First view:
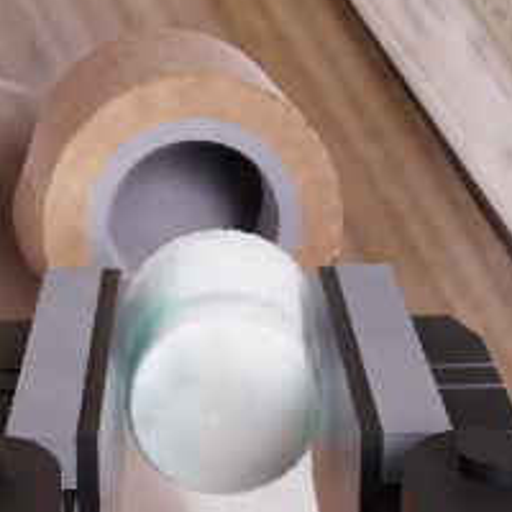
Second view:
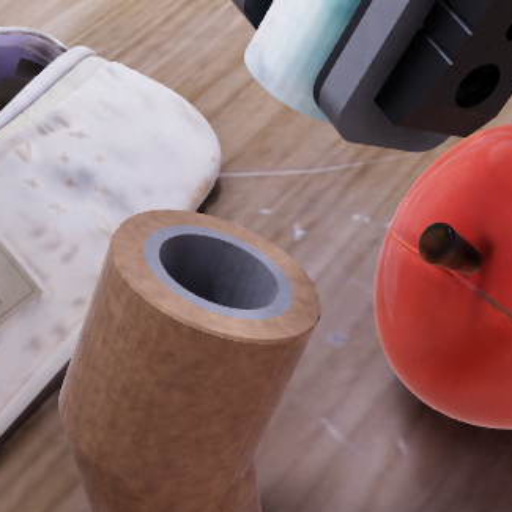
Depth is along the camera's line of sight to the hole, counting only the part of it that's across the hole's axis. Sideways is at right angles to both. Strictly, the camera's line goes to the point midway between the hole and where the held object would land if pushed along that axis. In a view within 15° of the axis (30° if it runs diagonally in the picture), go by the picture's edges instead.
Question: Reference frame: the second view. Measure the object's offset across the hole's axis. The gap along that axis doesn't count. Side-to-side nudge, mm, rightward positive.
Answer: -1 mm
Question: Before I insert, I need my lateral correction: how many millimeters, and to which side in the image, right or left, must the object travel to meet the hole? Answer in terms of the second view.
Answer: 1 mm, left
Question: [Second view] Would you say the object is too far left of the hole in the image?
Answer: No
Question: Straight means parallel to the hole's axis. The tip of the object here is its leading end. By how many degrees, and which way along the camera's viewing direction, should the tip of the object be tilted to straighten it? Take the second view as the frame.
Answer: 4° toward the camera
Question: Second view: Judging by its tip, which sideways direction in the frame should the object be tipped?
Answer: Right
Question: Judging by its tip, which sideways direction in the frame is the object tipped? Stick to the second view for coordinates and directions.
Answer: Left
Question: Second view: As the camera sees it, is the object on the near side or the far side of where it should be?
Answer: the near side
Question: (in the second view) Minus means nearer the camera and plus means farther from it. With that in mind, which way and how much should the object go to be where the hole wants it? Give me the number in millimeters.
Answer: +1 mm
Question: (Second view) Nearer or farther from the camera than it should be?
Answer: nearer
